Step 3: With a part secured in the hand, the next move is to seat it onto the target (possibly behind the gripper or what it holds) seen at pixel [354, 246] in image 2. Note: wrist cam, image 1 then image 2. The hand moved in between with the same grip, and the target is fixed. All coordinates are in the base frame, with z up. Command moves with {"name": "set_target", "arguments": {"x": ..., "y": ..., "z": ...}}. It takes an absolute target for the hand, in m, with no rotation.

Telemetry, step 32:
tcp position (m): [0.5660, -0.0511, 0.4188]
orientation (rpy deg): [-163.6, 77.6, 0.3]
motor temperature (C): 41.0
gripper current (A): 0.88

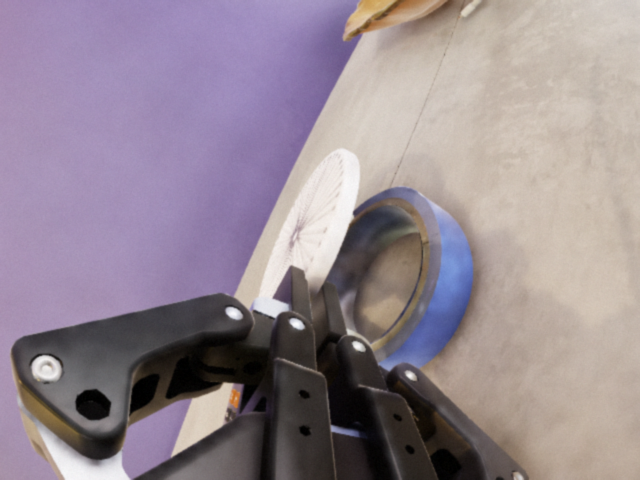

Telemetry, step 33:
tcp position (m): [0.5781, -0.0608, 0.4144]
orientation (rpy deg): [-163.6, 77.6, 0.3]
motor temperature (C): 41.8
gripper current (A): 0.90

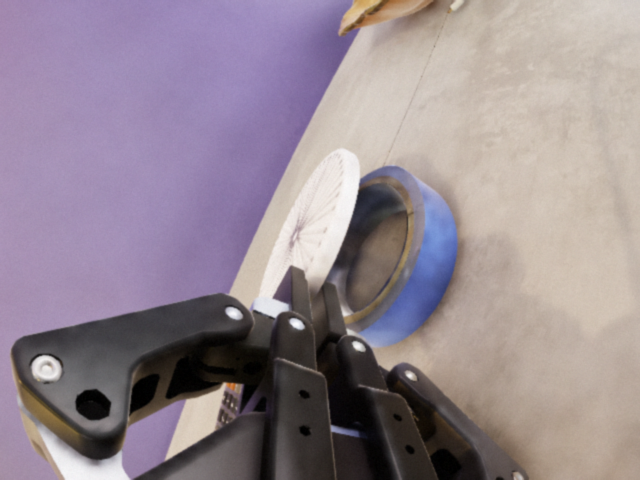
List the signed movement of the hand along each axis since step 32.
[0.0121, -0.0097, -0.0044]
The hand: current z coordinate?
0.4144
